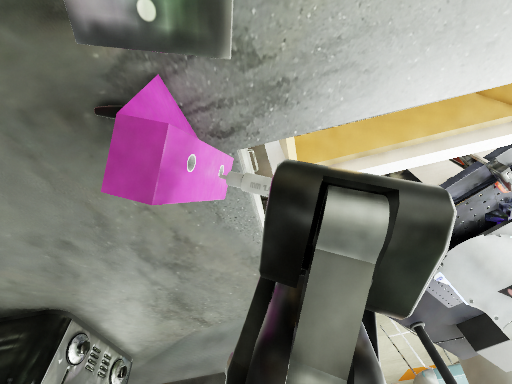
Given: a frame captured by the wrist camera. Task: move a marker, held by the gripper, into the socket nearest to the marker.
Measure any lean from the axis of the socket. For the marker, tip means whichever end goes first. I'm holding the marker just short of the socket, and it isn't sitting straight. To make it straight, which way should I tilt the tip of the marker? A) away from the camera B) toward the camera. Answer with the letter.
B

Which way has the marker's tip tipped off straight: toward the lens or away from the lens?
Away from the lens, by 4°.

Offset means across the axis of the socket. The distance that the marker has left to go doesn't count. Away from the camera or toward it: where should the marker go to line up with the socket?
Away from it

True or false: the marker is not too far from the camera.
True

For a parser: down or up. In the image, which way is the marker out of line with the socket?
down

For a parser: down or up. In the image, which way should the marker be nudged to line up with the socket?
up
